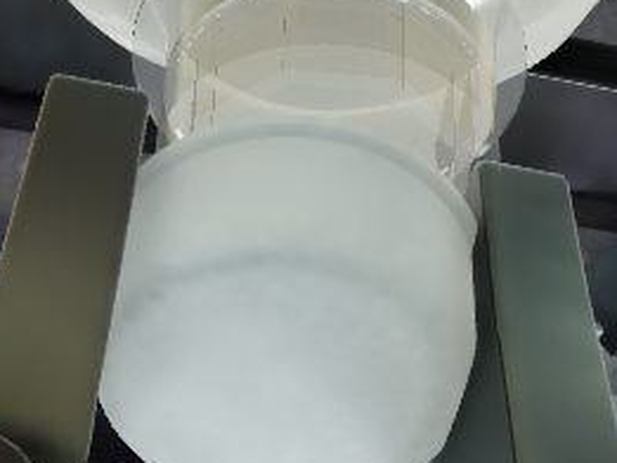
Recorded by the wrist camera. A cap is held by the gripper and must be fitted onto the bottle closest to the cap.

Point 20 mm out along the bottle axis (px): (323, 398)
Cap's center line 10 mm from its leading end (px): (288, 364)
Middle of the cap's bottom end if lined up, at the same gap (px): (328, 215)
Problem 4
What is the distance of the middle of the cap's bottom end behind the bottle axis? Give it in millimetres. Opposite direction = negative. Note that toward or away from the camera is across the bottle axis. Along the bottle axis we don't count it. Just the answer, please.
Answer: 6.7
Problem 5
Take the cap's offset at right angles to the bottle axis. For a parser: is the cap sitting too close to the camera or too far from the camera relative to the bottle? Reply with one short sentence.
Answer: It is too far from the camera.
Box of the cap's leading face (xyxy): [95, 112, 484, 414]
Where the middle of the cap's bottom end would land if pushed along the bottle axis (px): (294, 235)
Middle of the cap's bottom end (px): (293, 274)
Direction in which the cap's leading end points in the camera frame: [-0.07, -0.61, 0.79]
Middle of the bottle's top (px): (329, 175)
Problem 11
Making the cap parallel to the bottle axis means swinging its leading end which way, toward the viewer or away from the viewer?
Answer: Toward
